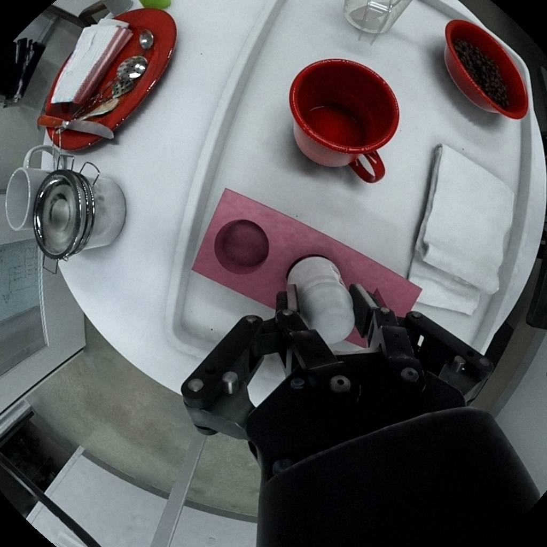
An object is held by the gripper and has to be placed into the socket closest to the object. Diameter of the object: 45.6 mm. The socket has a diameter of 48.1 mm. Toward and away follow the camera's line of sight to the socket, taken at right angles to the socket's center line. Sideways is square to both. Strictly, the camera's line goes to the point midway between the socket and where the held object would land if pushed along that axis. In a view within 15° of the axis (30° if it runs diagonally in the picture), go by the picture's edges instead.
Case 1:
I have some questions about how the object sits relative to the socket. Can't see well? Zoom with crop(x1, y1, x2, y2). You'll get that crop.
crop(240, 230, 370, 360)
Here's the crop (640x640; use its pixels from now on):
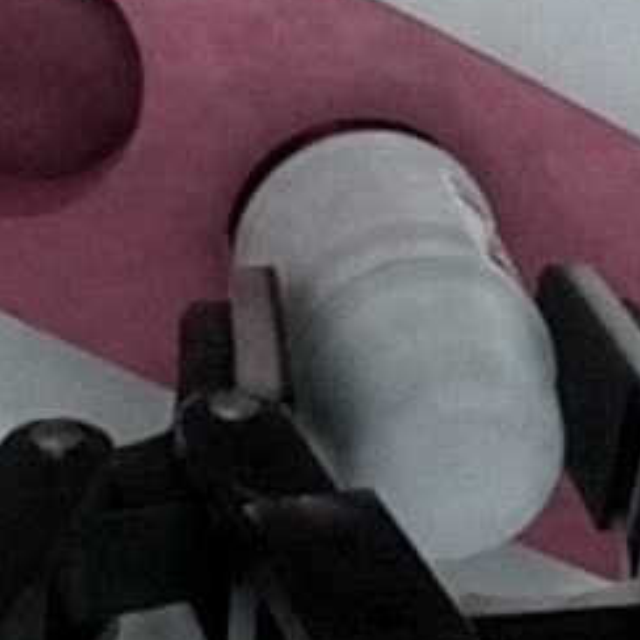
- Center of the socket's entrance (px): (359, 252)
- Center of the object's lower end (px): (365, 257)
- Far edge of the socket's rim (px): (409, 367)
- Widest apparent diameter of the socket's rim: 269 px
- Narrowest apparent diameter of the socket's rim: 258 px
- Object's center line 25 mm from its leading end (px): (390, 317)
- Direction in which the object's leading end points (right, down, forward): [0.01, -0.33, 0.94]
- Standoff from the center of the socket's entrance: 6 mm
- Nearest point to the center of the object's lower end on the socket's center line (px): (363, 261)
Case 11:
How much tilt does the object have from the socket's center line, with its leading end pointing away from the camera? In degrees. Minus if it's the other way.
-7
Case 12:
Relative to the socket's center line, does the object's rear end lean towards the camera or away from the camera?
Away
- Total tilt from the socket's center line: 7 degrees
